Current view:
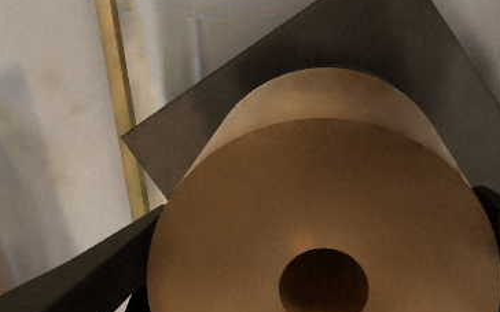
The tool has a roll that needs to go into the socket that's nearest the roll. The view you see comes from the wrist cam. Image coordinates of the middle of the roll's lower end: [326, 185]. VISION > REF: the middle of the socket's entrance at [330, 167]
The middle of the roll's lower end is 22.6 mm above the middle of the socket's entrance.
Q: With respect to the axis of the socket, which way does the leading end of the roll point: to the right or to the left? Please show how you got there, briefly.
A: Leading end at [326, 185]
30 mm back along its center line: [325, 241]
If it were straight, that would be at [315, 241]
The difference has a component of 9.8 px to the right
At about 4.45 px/mm, that's 9.8 / 4.45 = 2.2 mm
Its rear end leans asin(2.2 / 30) = 4° that way, so its leading end points to the left
=> Left
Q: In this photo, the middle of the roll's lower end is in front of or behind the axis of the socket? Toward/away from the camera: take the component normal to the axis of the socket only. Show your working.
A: Leading end at [326, 185], socket at [330, 167]
Gap along the axis ≈ 22.6 mm
Pushed straight in, it lands at [332, 156]
Its miss has a component of 11.1 px toward the viewer
Scale that way ≈ 2.91 px/mm
Offset = 11.1 / 2.91 = 3.8 mm
=> In front
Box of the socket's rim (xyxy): [226, 63, 437, 265]
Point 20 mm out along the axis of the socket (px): [324, 194]
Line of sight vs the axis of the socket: 22°
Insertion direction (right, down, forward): [0.08, -0.17, 0.98]
